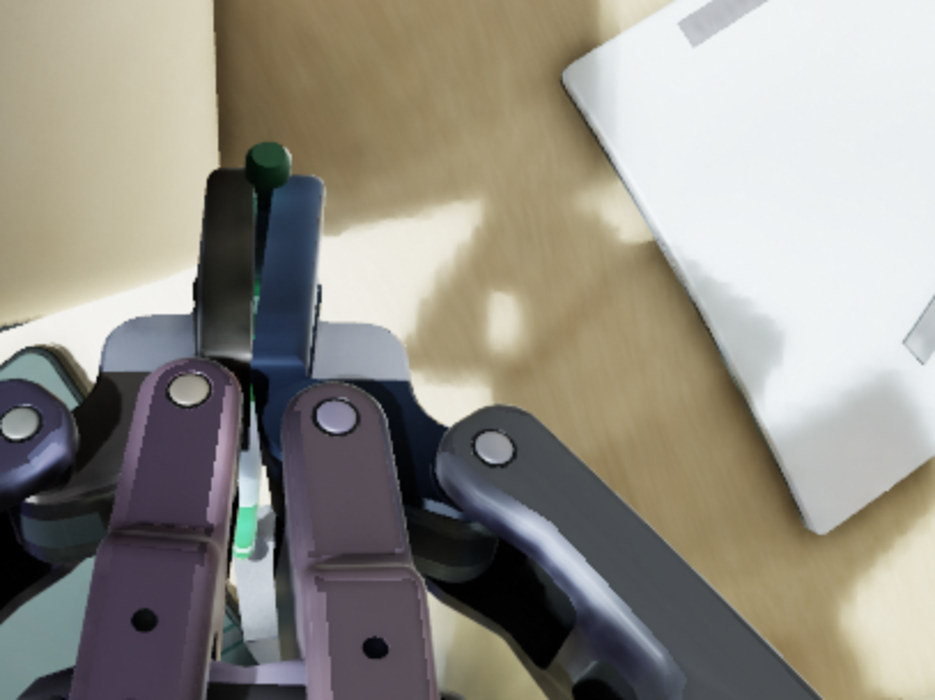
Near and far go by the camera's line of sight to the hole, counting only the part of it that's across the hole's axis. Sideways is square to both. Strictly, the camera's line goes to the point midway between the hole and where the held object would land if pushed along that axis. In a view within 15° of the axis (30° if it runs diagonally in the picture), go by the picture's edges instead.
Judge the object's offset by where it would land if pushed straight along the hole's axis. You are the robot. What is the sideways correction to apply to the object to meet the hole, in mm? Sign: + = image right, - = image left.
+5.4 mm
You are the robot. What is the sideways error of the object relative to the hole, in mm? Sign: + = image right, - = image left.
-5.4 mm
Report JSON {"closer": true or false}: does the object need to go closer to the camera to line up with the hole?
{"closer": false}
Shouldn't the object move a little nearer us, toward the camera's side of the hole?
No
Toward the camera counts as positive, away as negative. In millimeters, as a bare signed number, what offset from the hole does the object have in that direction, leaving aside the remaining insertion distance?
2.2
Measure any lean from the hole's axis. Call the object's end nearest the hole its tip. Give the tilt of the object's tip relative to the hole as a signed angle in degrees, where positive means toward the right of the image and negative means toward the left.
-8°
